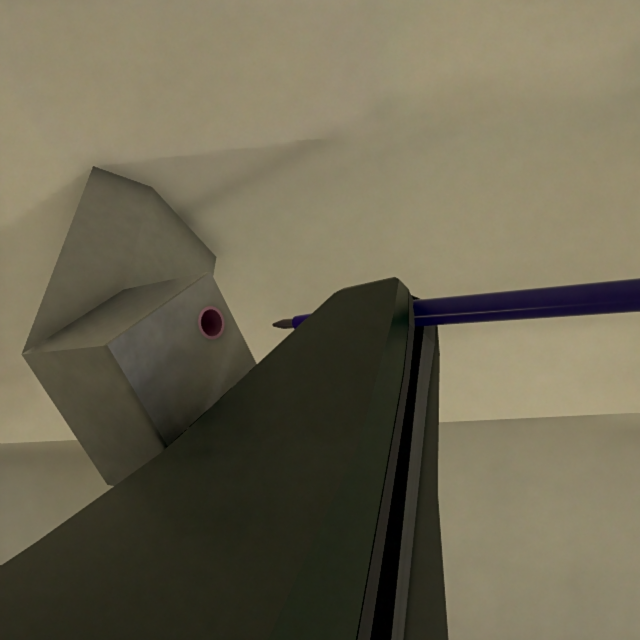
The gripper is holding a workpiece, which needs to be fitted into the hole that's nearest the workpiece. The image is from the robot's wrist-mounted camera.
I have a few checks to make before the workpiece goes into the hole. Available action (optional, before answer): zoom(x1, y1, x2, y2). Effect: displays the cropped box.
zoom(160, 260, 330, 430)
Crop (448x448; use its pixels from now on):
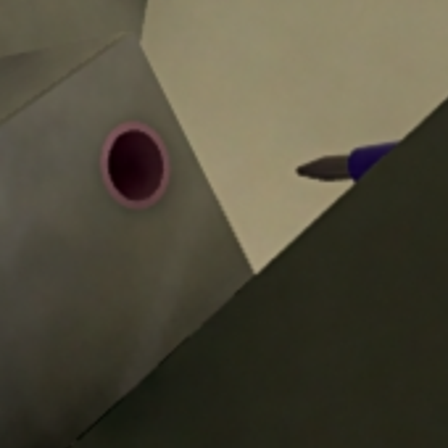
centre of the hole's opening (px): x=136, y=165
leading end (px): x=299, y=171
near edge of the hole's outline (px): x=107, y=168
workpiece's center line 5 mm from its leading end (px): x=354, y=166
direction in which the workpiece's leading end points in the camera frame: [-0.79, 0.07, 0.62]
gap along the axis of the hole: 0.0095 m
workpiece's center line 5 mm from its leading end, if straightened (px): x=352, y=165
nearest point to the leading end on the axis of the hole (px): x=229, y=153
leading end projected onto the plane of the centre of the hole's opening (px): x=205, y=181
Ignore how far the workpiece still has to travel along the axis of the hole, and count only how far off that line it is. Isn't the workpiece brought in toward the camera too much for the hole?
No
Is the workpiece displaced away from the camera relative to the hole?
Yes
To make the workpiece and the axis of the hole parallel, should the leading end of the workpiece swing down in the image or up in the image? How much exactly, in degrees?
1 degree down
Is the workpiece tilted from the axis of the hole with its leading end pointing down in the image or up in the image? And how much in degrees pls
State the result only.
1 degree up
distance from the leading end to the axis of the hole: 0.0066 m
